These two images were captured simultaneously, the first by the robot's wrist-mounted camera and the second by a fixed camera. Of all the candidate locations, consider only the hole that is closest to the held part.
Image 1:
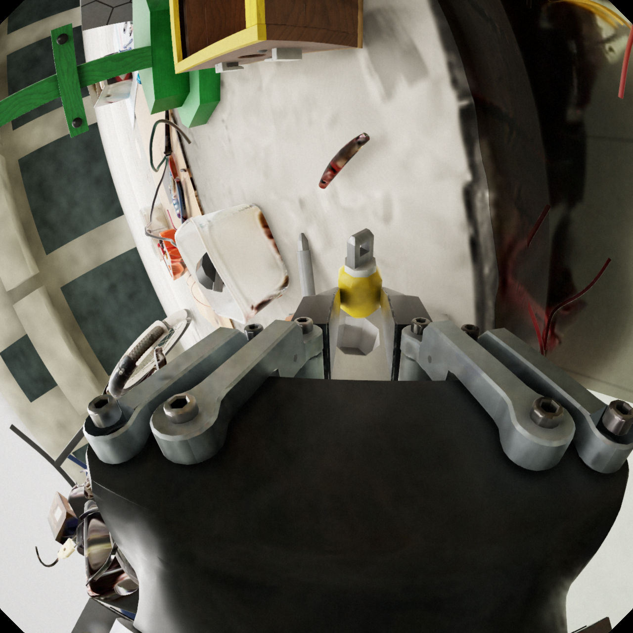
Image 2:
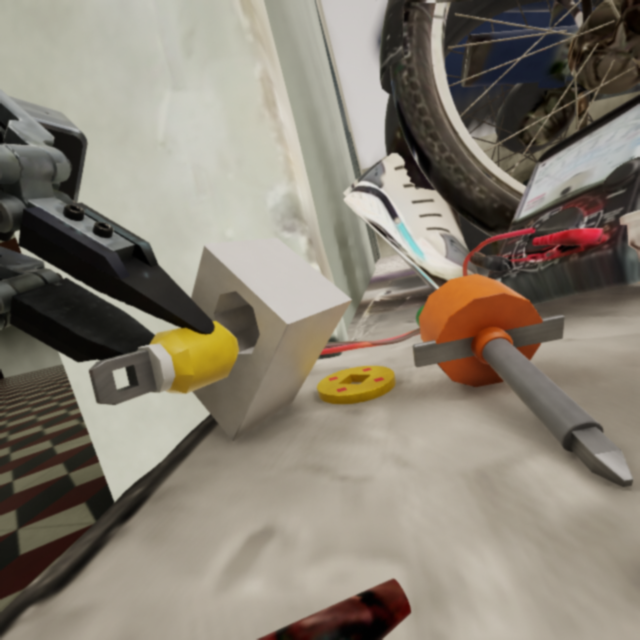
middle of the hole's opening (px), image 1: [355, 335]
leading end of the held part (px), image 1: [359, 311]
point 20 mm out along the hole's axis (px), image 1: [360, 308]
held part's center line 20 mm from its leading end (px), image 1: [359, 281]
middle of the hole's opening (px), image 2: [235, 323]
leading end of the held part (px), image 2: [228, 345]
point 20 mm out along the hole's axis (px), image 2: [191, 337]
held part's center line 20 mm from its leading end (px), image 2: [182, 359]
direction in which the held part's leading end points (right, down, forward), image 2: [0.53, -0.17, 0.83]
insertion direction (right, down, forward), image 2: [0.59, -0.24, 0.77]
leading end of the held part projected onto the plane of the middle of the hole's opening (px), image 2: [247, 337]
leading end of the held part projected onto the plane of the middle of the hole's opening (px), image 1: [356, 323]

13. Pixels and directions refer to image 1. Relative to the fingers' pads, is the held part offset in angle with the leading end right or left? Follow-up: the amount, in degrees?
1° left

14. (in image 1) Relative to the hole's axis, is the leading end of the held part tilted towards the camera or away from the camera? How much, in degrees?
0°

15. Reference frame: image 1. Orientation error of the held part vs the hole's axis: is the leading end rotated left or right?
right

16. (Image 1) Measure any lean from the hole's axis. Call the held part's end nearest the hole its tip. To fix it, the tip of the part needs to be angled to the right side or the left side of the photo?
It needs to be angled to the left side.

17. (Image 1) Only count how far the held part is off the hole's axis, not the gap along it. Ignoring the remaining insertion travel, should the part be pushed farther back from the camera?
No.

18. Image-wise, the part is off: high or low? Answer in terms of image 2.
Low

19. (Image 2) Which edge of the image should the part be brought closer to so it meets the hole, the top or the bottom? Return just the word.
top
